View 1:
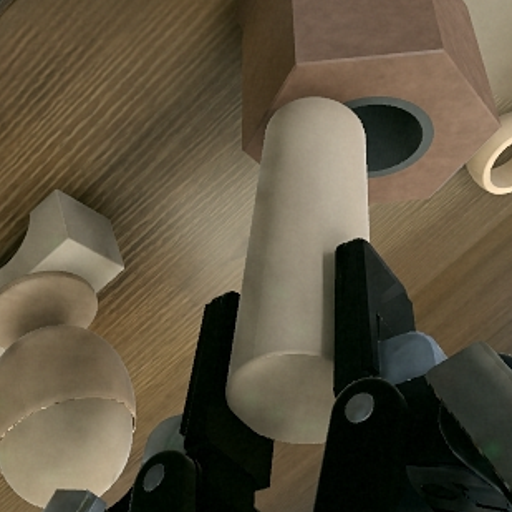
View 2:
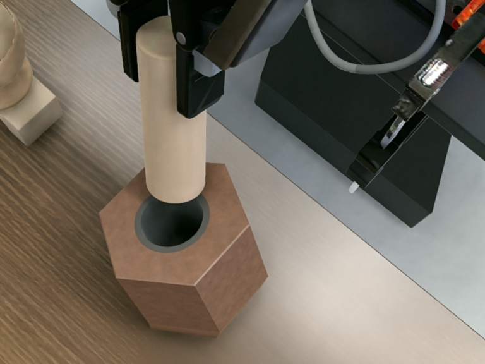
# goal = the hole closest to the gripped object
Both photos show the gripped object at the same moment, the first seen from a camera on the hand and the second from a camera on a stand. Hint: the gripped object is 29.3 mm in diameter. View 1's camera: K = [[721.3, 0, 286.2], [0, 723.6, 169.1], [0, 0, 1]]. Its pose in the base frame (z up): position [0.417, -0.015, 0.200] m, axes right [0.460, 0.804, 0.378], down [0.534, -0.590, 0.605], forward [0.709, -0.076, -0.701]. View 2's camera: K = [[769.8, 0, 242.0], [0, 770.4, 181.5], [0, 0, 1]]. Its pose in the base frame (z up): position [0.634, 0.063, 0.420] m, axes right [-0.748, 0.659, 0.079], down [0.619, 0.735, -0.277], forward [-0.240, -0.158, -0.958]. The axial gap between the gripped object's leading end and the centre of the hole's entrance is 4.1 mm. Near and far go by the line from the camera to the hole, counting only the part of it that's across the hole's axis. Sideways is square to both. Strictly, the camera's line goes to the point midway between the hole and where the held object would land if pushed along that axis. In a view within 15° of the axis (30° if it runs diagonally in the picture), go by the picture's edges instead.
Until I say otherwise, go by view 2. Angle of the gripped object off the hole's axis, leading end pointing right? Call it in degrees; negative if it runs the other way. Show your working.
Leading end at (175, 182)
50 mm back along its center line: (173, 107)
If it were straight, that would be at (147, 121)
The difference has a component of 30.0 px right
At about 2.23 px/mm, that's 30.0 / 2.23 = 13.5 mm
Its rear end leans asin(13.5 / 50) = 16° that way, so its leading end points left
Answer: -16
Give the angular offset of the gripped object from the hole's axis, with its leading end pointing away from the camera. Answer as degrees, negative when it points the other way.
-2
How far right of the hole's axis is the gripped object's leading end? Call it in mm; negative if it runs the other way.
+9.7
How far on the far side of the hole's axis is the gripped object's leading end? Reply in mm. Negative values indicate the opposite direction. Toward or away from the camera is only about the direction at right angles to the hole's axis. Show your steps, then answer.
View 2: leading end at (175, 182), hole at (171, 218)
View 1: leading end at (315, 138), hole at (370, 140)
Let g be the gap along the axis, d the offset away from view 2's camera, and s the offset to the right in view 2
s ≈ 9.7 mm
In view 2 it looks 15.1 mm out along the axis: 0.57 g + 0.82 d - 0.02 s = 15.1
In view 1 it looks -2.8 mm out along the axis: 0.77 g + 0.02 d - 0.64 s = -2.8
Solving: g = 4.0 mm, d = 15.9 mm
Answer: +15.9
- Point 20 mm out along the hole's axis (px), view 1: (377, 193)
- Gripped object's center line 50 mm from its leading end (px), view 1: (308, 258)
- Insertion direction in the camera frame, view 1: [-0.03, -0.79, 0.61]
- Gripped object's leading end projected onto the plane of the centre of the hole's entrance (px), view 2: (177, 186)
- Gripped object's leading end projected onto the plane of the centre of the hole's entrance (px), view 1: (314, 127)
